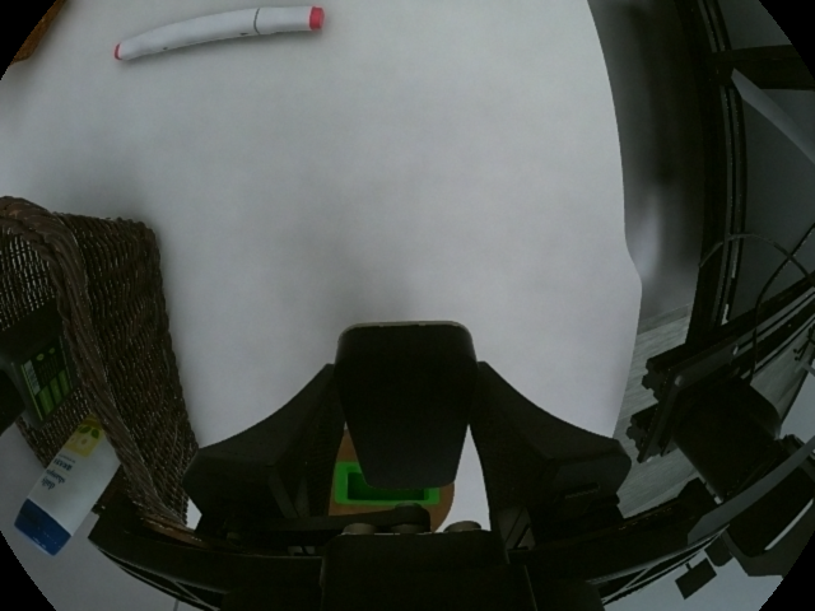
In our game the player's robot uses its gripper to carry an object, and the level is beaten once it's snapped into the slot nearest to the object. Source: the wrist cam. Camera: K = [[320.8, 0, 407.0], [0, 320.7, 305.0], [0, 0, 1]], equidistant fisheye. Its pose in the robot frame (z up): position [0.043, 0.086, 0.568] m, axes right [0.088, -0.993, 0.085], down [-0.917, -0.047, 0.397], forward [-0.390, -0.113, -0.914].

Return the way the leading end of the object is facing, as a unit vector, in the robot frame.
[-0.97, -0.12, -0.21]
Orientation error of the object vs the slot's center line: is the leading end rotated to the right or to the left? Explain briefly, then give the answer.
Leading end at (410, 476)
50 mm back along its center line: (408, 433)
If it were straight, that would be at (423, 453)
The difference has a component of 14.5 px to the left
At about 2.17 px/mm, that's 14.5 / 2.17 = 6.7 mm
Its back end leans asin(6.7 / 50) = 8° that way, so its leading end points to the right
So: Right
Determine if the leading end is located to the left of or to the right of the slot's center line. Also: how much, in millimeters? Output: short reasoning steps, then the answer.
Leading end at (410, 476), slot at (387, 484)
Gap along the axis ≈ 28.1 mm
Pushed straight in, it lands at (404, 484)
Its miss has a component of 17.4 px to the right
Scale that way ≈ 1.5 px/mm
Offset = 17.4 / 1.5 = 11.6 mm
So: Right, 11.6 mm
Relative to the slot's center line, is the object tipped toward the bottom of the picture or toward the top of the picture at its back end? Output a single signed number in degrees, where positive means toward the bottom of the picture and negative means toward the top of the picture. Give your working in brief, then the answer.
Leading end at (410, 476)
50 mm back along its center line: (408, 433)
If it were straight, that would be at (423, 453)
The difference has a component of 20.8 px toward the top of the picture
At about 2.02 px/mm, that's 20.8 / 2.02 = 10.3 mm
Its back end leans asin(10.3 / 50) = 12° that way, so its leading end points toward the bottom of the picture
So: -12
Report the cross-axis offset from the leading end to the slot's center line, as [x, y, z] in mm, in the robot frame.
[0.2, 11.6, -0.4]
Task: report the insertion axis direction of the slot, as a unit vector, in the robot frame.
[-0.91, 0.00, -0.41]
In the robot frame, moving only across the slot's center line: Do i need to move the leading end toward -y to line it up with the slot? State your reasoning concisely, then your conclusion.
Move to the right ≈ -11.6 mm, along [-0.02, -1.00, 0.04]
Move toward the bottom of the picture ≈ 0.0 mm, along [-0.41, 0.04, 0.91]
y: -11.6 × -1.0 + 0.0 × 0.04 = 11.6 mm
So: No
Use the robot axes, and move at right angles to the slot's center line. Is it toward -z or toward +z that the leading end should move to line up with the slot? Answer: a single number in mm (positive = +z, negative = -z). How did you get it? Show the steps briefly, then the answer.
Move to the right ≈ -11.6 mm, along [-0.02, -1.00, 0.04]
Move toward the bottom of the picture ≈ 0.0 mm, along [-0.41, 0.04, 0.91]
z: -11.6 × 0.04 + 0.0 × 0.91 = -0.5 mm
So: -0.5
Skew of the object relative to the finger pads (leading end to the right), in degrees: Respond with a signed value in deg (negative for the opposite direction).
+1
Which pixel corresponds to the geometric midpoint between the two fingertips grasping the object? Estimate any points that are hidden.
(405, 381)
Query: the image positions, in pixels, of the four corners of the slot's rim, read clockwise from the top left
(346, 466), (427, 467), (429, 500), (344, 499)
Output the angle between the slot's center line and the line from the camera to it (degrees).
11°
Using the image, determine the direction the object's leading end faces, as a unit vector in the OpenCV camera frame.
[0.02, 0.81, 0.58]
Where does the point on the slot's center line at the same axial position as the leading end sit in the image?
(390, 475)
